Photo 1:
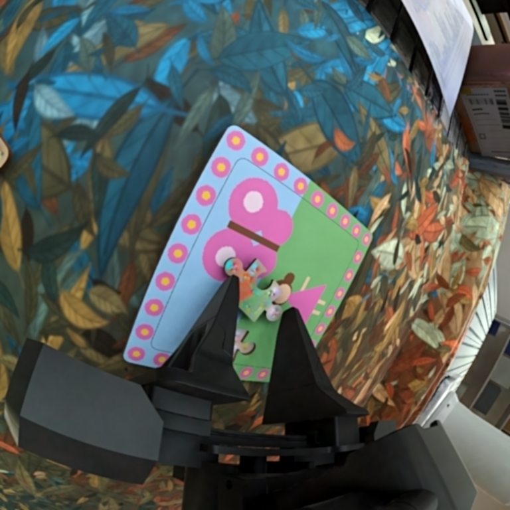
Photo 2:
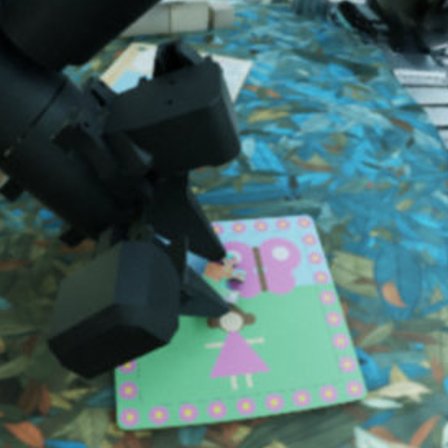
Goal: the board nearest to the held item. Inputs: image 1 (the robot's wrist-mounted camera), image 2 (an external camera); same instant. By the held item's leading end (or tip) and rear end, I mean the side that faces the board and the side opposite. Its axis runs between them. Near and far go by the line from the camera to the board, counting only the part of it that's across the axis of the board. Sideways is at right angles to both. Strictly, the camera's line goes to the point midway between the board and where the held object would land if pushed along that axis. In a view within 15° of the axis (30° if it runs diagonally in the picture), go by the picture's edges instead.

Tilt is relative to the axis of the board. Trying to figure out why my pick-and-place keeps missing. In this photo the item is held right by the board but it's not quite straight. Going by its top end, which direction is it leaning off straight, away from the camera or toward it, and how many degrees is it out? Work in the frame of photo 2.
Away from the camera, 6°
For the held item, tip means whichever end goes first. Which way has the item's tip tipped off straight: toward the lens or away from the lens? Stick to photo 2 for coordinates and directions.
Toward the lens, by 6°.
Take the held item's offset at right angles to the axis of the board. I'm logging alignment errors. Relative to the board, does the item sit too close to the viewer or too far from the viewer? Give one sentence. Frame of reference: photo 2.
It sits too far from the viewer.
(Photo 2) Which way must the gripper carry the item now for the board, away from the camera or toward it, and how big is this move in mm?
Toward the camera, 14.7 mm.
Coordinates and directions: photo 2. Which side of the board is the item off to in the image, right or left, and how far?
Left, 6.3 mm
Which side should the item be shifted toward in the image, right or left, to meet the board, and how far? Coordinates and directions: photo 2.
Right, 6.3 mm
